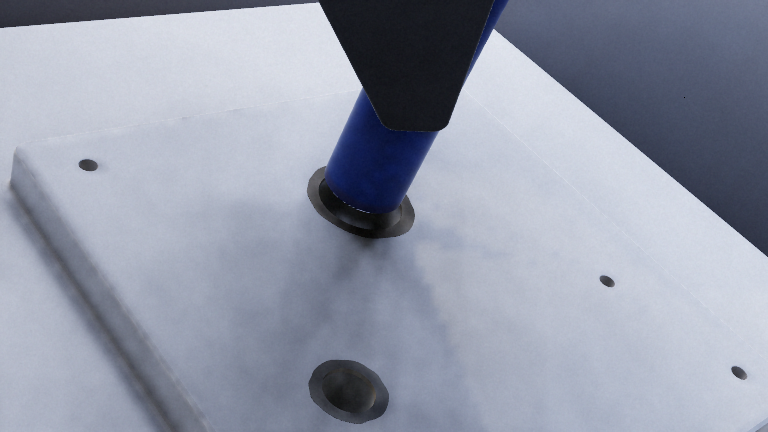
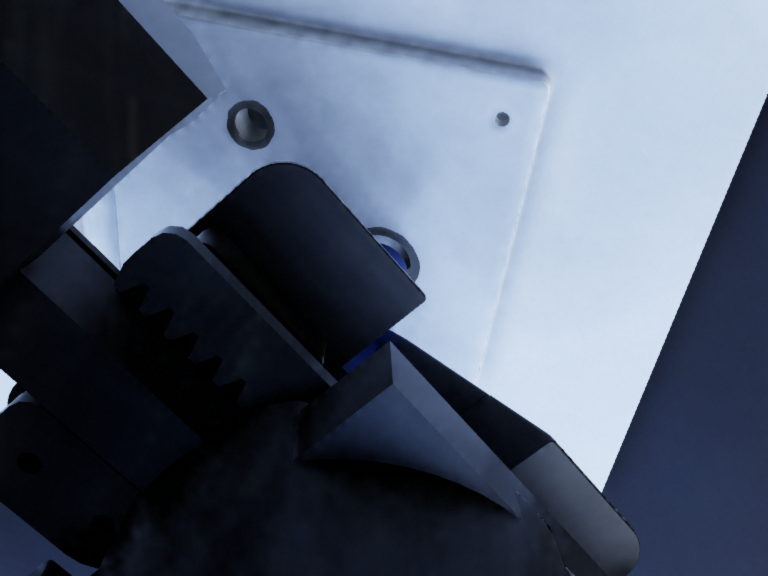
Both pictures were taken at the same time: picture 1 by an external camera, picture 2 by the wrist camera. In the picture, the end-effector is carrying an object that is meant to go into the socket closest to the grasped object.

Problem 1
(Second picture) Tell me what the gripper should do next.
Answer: Tilt the object's back end 2° to the right and 3° nearer to the camera, pivoting on its leading end. Shift the object 0.5 mm further from the camera. Then guide it straight in.
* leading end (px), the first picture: (362, 186)
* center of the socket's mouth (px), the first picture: (360, 200)
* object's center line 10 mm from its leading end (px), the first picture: (382, 147)
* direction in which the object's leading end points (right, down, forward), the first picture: [-0.37, 0.72, 0.59]
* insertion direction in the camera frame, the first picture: [-0.31, 0.74, 0.59]
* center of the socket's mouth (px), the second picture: (379, 263)
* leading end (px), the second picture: (378, 268)
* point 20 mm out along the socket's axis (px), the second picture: (363, 302)
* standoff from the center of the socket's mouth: 3.2 mm
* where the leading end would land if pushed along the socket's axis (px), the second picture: (380, 262)
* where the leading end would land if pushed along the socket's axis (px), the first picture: (357, 199)

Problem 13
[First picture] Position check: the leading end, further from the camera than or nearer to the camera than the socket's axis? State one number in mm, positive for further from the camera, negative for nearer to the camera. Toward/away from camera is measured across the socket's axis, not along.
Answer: -0.1
